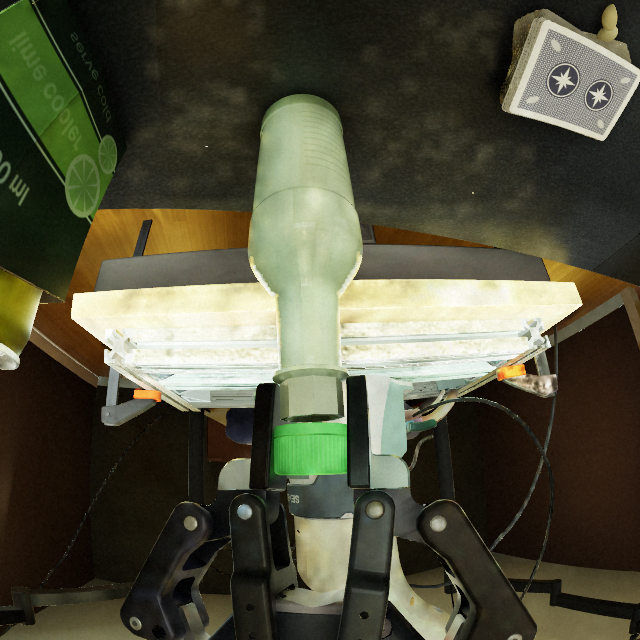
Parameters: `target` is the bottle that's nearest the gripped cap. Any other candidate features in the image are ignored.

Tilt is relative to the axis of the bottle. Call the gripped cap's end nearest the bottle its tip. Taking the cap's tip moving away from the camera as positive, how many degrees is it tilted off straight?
2°

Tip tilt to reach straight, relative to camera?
2° toward the camera.

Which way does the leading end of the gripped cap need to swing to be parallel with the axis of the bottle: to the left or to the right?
Left

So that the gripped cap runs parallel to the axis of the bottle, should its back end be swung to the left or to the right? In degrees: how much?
Right, 2°

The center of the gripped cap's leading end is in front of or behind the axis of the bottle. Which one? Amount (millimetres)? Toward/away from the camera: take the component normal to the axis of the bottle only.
Unclear from this view: somewhere between 4 mm in front and 7 mm behind. I'd look again from closer, or from another side.

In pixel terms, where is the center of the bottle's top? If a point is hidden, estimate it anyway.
[312, 418]

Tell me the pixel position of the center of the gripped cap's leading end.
[313, 428]

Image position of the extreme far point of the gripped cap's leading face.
[313, 433]

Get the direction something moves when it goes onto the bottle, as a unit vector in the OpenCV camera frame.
[-0.05, -0.91, 0.42]

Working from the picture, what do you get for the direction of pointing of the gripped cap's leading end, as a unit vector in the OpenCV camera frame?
[-0.03, -0.89, 0.45]

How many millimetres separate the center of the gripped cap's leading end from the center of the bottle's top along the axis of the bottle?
3 mm

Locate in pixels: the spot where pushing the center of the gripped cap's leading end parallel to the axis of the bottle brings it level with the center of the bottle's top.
[312, 419]

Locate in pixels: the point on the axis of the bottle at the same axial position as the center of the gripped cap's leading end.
[313, 427]

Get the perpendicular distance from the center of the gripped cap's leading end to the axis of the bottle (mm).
2 mm
